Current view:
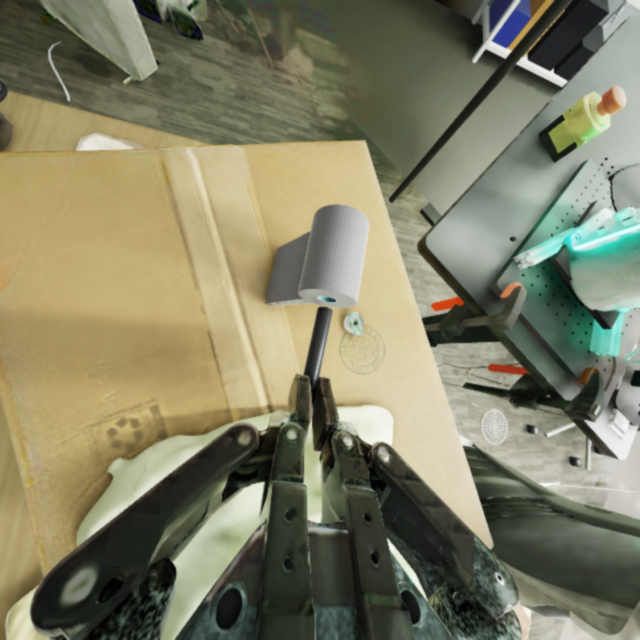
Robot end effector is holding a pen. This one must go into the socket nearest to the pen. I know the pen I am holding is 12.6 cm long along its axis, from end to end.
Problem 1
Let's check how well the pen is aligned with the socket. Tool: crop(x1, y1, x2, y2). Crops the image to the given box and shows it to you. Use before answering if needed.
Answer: crop(290, 290, 400, 400)
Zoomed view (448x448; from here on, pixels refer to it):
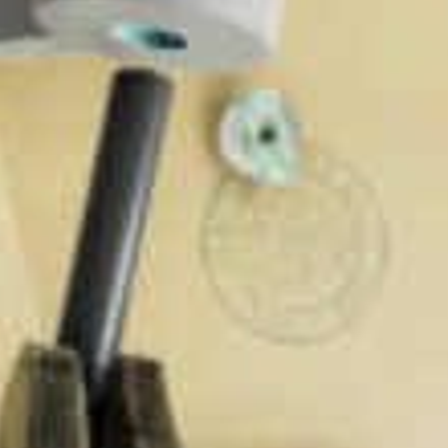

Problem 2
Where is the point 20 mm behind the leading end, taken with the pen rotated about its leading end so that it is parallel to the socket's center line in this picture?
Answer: [123, 191]

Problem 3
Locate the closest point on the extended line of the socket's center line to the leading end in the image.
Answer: [146, 69]

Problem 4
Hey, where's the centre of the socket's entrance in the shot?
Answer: [151, 38]

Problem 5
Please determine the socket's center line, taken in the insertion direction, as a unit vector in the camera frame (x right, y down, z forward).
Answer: [0.18, -0.97, 0.17]

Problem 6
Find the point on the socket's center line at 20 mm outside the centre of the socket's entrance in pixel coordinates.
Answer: [130, 157]

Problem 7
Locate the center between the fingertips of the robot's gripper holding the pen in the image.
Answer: [76, 393]

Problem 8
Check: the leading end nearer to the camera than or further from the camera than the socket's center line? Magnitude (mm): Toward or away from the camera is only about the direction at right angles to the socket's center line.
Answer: Unclear from this view: probably between 1 mm nearer and 10 mm further. A closer look or another angle would help.

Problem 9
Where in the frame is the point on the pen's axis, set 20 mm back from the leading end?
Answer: [120, 191]

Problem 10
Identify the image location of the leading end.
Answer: [145, 71]

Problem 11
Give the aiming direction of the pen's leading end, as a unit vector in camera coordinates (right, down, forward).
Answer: [0.20, -0.97, 0.10]

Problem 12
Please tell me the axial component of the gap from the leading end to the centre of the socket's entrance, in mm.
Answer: 5

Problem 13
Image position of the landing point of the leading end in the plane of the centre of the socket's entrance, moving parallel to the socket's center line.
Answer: [151, 41]
